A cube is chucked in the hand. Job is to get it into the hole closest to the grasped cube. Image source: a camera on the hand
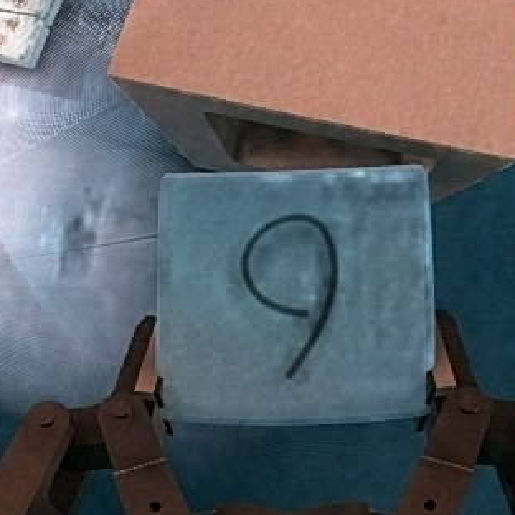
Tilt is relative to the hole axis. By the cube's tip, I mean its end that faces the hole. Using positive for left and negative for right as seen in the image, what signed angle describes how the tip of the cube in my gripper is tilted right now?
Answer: 14.6°

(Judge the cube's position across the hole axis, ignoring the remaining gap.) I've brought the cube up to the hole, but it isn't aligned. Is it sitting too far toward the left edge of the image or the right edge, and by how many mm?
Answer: The left edge, 6 mm

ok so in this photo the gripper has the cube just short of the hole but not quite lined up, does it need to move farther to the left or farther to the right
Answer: farther to the right

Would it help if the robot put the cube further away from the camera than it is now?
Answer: Yes

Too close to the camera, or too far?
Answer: Too close.

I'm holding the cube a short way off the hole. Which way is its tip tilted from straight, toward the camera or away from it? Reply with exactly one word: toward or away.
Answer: toward

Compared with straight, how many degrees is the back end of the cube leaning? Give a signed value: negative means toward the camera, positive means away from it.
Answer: +3.6°

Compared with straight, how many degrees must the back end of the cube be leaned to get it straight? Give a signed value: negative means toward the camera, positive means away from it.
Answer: -3.6°
